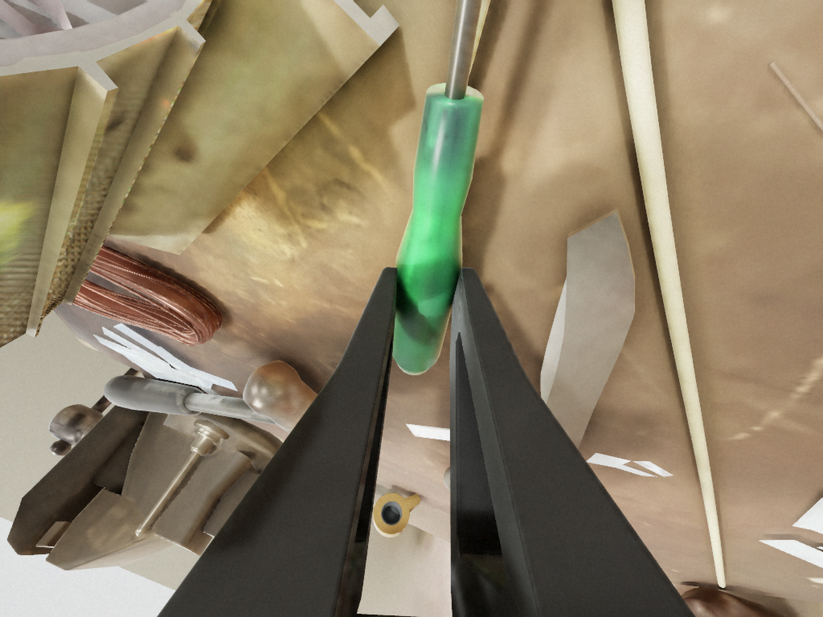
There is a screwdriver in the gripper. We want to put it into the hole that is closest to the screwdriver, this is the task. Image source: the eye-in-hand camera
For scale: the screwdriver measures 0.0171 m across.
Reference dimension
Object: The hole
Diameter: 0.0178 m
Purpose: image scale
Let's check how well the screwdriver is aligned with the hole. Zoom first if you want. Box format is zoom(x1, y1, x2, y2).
zoom(210, 180, 600, 570)
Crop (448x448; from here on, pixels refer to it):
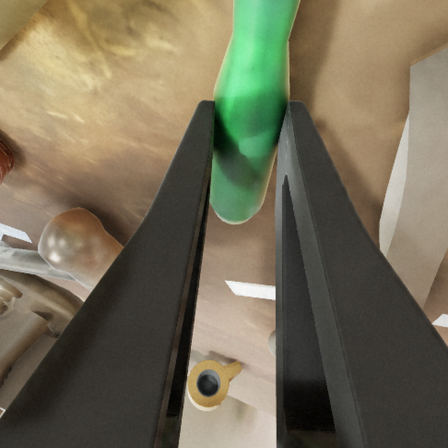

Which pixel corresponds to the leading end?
(234, 208)

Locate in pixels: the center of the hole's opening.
(208, 382)

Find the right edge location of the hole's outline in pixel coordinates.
(219, 383)

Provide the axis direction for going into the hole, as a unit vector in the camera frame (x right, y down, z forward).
[-0.09, 0.64, 0.77]

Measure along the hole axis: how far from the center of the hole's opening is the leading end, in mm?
Hard to tell when looking along the axis: about 246 to 284 mm. A look from the side would settle it.

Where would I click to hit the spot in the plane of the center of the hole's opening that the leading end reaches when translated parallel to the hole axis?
(205, 372)

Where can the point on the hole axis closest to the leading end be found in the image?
(242, 228)

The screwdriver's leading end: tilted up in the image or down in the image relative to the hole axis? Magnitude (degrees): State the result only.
3° up

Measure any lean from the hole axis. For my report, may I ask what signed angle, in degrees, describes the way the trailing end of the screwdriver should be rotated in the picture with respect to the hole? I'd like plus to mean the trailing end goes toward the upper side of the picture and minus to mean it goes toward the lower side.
+3°

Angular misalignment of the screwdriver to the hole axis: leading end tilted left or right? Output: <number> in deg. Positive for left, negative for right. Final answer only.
-1

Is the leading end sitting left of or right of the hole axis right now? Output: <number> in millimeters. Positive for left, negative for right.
2.7

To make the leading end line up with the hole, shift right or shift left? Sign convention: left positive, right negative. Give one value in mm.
-2.7

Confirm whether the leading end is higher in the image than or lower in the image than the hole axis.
Higher

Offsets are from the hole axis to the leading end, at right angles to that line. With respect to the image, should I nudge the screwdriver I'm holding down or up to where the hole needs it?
down

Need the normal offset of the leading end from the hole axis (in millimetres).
7.7
